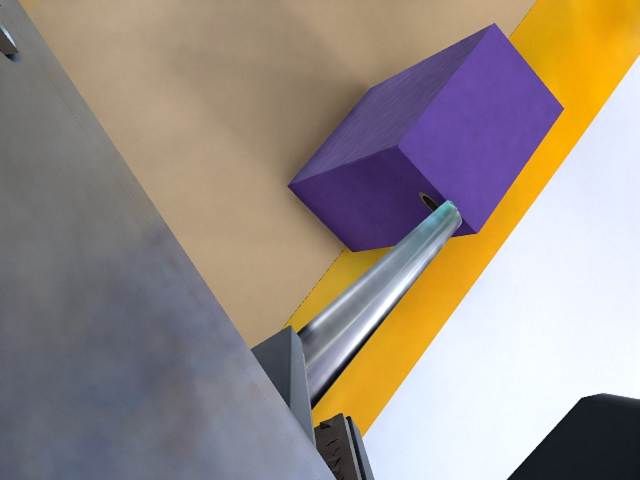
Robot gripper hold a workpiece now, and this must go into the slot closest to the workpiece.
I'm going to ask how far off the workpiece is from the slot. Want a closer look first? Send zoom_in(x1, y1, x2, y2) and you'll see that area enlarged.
zoom_in(340, 140, 550, 350)
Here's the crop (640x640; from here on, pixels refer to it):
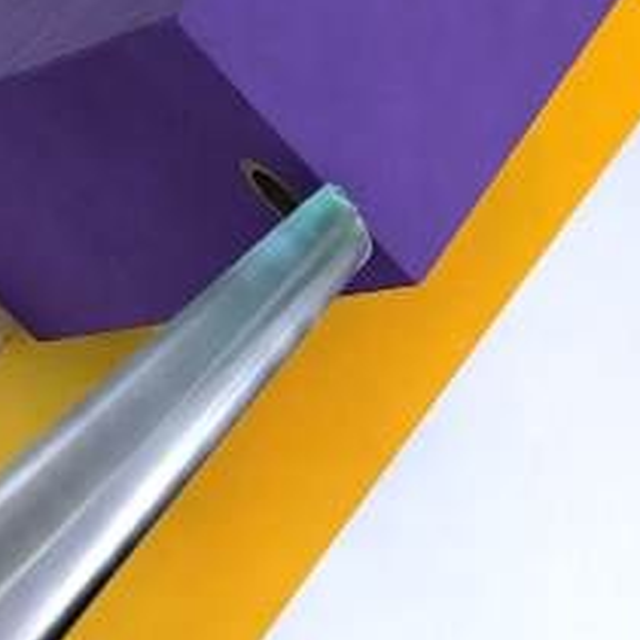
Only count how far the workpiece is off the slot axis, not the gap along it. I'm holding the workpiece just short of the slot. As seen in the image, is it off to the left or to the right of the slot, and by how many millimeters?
To the right, 4.2 mm
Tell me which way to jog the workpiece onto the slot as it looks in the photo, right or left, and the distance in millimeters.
Left, 4.2 millimeters
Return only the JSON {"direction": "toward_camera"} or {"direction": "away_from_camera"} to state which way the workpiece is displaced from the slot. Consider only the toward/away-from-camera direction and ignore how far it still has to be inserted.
{"direction": "toward_camera"}
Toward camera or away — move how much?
8.4 mm away from the camera.
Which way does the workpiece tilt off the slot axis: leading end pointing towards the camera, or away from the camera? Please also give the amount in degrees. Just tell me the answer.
19° away
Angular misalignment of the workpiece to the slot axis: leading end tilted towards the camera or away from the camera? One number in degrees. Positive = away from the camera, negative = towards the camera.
19
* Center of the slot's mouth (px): (295, 215)
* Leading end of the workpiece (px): (353, 214)
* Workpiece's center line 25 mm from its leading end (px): (213, 361)
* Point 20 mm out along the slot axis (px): (181, 372)
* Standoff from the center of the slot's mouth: 1.1 mm
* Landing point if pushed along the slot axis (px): (359, 205)
